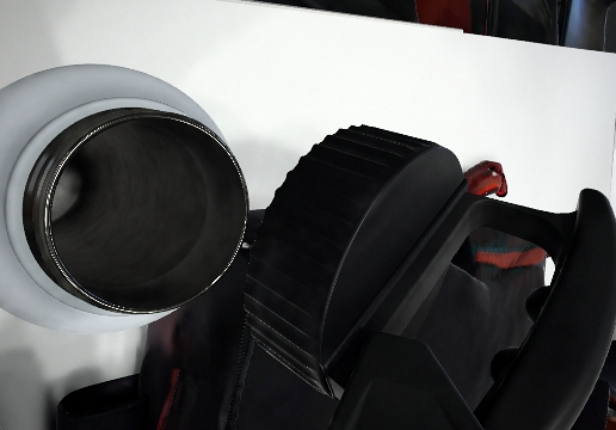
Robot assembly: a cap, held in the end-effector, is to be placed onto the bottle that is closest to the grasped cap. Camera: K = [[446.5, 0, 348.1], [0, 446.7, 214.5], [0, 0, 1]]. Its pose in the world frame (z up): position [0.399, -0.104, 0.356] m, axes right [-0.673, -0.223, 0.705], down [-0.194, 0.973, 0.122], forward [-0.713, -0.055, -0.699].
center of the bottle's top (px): (163, 215)
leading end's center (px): (335, 243)
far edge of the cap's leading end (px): (384, 253)
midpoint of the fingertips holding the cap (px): (404, 359)
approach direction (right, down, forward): [-0.70, -0.12, 0.70]
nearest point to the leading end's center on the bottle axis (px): (227, 234)
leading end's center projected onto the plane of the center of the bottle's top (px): (263, 226)
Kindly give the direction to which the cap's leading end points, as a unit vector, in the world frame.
[0.24, -0.18, -0.95]
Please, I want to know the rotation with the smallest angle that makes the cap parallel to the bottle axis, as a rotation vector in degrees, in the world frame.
[10, 14, 0]
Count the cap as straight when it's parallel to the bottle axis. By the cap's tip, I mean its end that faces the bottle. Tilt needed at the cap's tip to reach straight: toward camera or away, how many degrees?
Away, 15°
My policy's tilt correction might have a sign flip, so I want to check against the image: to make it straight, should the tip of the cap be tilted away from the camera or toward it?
The tip should be tilted away from the camera.
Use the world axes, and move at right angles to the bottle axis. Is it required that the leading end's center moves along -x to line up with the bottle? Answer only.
no
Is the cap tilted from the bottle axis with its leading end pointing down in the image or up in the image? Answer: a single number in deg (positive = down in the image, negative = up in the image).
-9
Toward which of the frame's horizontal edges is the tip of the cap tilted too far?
Toward the top edge
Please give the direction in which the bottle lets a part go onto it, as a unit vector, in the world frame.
[0.00, 0.00, -1.00]
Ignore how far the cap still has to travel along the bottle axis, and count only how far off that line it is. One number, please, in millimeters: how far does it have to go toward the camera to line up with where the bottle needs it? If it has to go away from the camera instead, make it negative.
+34.2 mm
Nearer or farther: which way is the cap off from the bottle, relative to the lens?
Farther
